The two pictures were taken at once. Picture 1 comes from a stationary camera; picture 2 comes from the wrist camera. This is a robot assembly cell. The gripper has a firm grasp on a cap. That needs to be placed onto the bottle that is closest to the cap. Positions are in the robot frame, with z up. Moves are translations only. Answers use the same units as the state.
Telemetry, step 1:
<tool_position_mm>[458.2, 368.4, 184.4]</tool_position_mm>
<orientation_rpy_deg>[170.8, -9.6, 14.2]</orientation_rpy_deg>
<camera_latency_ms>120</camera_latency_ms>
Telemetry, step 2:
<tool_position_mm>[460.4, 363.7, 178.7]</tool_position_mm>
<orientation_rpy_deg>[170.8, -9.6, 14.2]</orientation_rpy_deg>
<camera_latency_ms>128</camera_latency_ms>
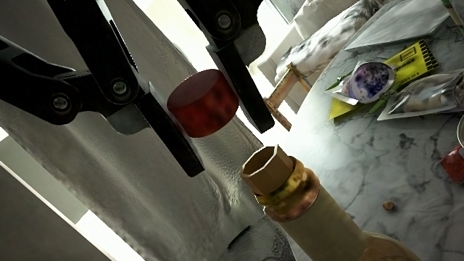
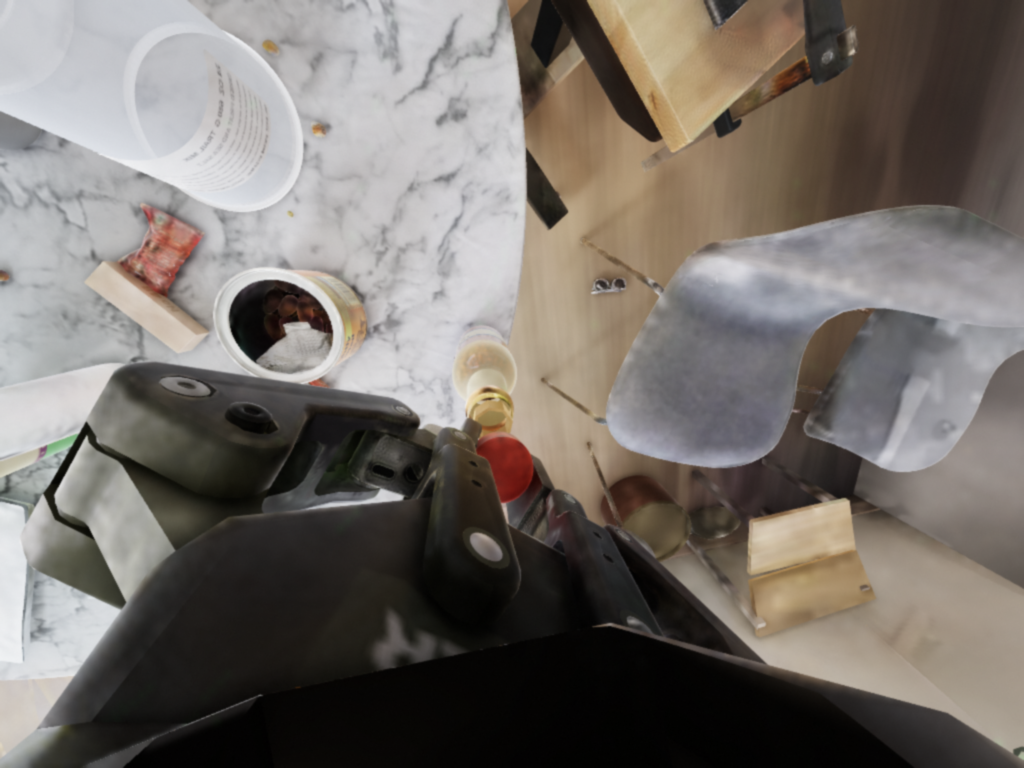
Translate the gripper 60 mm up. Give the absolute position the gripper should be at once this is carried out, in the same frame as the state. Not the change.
[460.4, 363.7, 238.7]
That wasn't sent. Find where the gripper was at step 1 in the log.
[458.2, 368.4, 184.4]
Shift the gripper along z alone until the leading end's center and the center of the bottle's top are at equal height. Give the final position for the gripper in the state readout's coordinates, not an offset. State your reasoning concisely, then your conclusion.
Now at [460.4, 363.7, 178.7]
Move by [0.0, 0.0, -25.4]
x: 460.4 + 0.0 = 460.4
y: 363.7 + 0.0 = 363.7
z: 178.7 - 25.4 = 153.3
Answer: [460.4, 363.7, 153.3]
